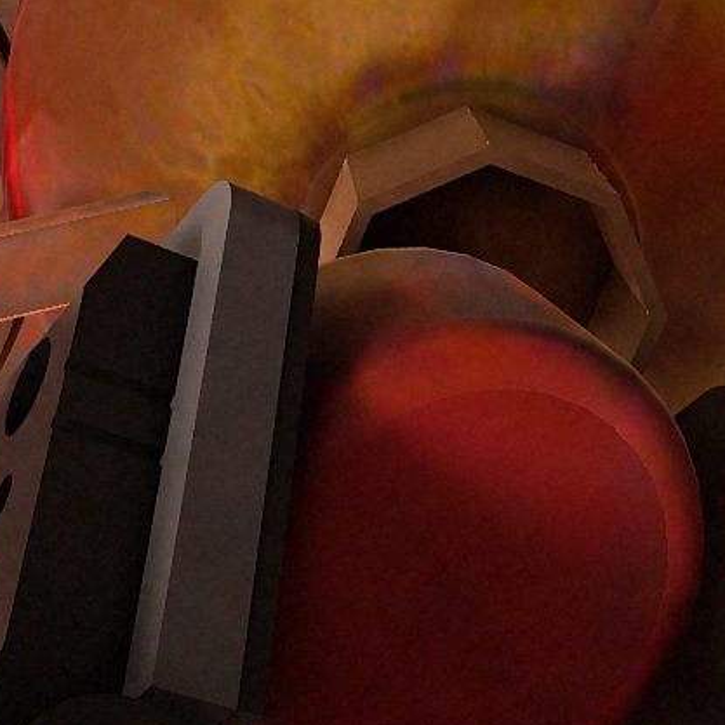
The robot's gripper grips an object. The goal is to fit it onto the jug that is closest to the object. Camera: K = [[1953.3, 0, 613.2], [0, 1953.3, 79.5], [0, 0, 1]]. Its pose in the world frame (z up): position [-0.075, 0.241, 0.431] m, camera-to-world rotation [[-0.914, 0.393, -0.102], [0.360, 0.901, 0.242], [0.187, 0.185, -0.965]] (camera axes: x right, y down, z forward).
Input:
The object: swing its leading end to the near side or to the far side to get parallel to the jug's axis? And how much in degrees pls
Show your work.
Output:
Leading end at (383, 469)
20 mm back along its center line: (469, 577)
If it were straight, that would be at (405, 582)
The difference has a component of 18.9 px to the far side
At about 13.78 px/mm, that's 18.9 / 13.78 = 1.4 mm
Its back end leans asin(1.4 / 20) = 4° that way, so its leading end points to the near side
Answer: Far side, 4°

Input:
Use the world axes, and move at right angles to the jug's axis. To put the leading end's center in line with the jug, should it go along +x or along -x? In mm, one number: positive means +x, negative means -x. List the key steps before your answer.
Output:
Move right ≈ 11.4 mm, along [-0.99, 0.12, 0.00]
Move to the far side ≈ -4.1 mm, along [0.12, 0.99, 0.00]
x: 11.4 × -0.99 + -4.1 × 0.12 = -11.8 mm
Answer: -11.8

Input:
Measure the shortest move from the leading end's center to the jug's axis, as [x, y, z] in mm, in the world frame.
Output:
[-11.8, -2.7, 0.0]

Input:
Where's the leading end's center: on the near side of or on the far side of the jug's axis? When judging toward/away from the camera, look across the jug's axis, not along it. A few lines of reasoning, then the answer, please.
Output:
Leading end at (383, 469), jug at (490, 324)
Gap along the axis ≈ 12.9 mm
Pushed straight on, it lands at (371, 410)
Its miss has a component of 46.8 px to the far side
Scale that way ≈ 11.41 px/mm
Offset = 46.8 / 11.41 = 4.1 mm
Answer: Far side

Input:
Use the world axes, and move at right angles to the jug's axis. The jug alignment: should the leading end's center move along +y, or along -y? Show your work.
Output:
Move right ≈ 11.4 mm, along [-0.99, 0.12, 0.00]
Move to the far side ≈ -4.1 mm, along [0.12, 0.99, 0.00]
y: 11.4 × 0.12 + -4.1 × 0.99 = -2.7 mm
Answer: -y

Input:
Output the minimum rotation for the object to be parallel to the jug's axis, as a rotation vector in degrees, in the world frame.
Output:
[5, 12, 0]
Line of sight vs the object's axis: 28°
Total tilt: 13°
